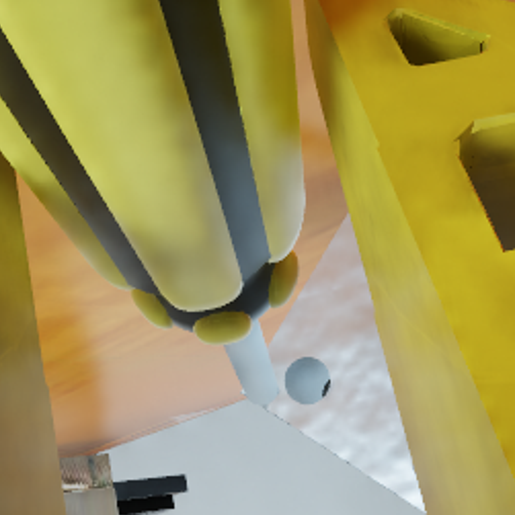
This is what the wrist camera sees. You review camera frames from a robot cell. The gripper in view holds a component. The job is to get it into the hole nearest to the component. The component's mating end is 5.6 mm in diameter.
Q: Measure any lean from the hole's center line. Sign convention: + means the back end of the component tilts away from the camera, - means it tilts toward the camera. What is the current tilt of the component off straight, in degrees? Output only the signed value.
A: -10.2
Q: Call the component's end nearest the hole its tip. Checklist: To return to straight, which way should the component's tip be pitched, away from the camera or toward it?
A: The tip should be pitched 10.2° toward the camera.
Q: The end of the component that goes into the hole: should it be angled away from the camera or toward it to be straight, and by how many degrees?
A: Toward the camera, 10.2°
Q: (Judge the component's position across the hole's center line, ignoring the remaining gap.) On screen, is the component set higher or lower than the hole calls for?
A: lower
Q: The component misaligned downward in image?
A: Yes
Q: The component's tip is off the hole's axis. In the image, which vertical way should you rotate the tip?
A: Up
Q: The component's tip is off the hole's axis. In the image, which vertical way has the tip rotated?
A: Down
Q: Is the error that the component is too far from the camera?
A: No
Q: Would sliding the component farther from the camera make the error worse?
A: No
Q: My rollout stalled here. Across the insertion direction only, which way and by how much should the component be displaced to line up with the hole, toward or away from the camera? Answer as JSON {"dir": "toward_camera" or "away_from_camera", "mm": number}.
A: {"dir": "away_from_camera", "mm": 2.8}
